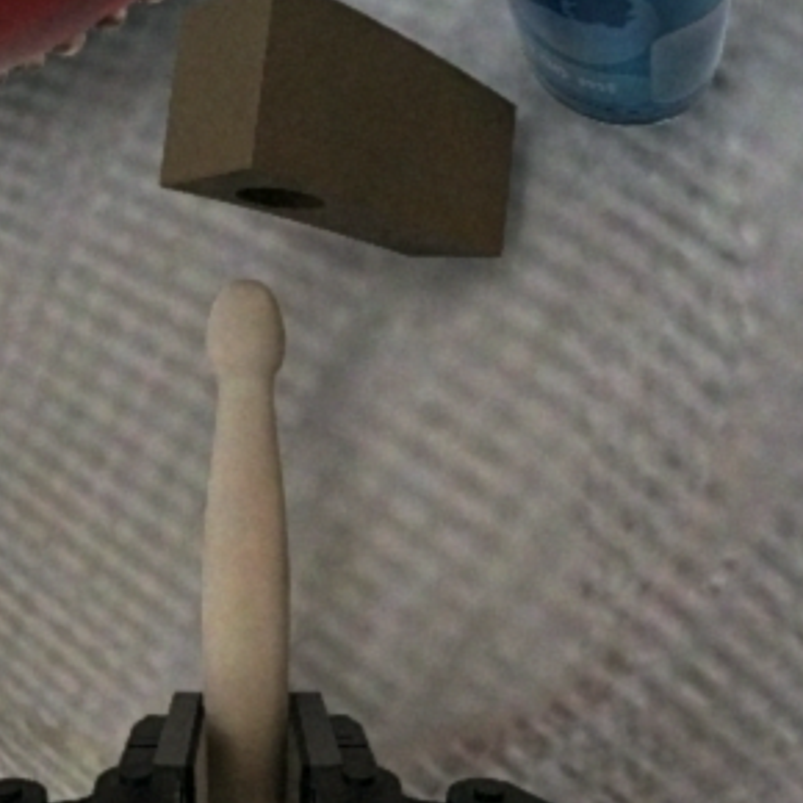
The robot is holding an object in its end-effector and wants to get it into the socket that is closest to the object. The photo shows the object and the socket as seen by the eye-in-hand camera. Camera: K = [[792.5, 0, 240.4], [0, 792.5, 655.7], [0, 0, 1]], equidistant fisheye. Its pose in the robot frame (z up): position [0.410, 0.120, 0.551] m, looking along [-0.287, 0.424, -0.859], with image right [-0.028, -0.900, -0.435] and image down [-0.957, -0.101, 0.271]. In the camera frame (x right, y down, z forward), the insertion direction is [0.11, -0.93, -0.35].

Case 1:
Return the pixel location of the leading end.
(245, 279)
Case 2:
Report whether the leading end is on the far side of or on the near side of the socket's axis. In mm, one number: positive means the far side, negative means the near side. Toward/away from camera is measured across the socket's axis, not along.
8.2
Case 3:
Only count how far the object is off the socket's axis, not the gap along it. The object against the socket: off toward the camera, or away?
away
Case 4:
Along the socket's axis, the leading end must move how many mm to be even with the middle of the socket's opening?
13.3 mm
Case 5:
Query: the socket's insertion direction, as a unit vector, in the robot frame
[0.99, -0.15, 0.00]
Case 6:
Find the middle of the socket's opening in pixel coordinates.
(280, 198)
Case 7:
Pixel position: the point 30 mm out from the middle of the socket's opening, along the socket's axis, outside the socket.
(259, 377)
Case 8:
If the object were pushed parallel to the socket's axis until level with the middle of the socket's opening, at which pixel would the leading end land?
(254, 206)
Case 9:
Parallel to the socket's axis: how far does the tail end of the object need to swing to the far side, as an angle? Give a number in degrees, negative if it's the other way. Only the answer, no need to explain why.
4
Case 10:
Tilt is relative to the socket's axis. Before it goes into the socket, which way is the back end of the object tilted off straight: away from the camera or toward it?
The back end is tilted 4° toward the camera.
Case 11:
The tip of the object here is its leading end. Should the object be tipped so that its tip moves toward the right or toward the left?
Its tip should move toward the right.
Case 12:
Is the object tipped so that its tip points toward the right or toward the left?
Its tip points toward the left.
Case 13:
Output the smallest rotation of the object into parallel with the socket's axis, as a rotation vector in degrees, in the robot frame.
[0, -1, -8]
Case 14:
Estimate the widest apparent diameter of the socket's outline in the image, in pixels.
91 px
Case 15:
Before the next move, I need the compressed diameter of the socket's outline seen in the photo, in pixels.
19 px
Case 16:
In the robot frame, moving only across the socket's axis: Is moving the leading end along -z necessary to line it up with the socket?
No
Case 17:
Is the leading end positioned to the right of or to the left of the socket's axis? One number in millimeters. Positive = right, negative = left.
-4.1
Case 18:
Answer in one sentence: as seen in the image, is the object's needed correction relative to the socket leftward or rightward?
Its needed correction is rightward.
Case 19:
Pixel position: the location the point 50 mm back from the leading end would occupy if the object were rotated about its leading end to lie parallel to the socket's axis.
(214, 560)
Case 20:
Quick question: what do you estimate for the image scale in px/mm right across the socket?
6.3
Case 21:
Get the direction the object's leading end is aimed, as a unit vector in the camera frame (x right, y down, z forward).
[0.00, -0.96, -0.28]
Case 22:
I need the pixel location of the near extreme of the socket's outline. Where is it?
(282, 188)
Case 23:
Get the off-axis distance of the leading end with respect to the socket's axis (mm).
9.1 mm
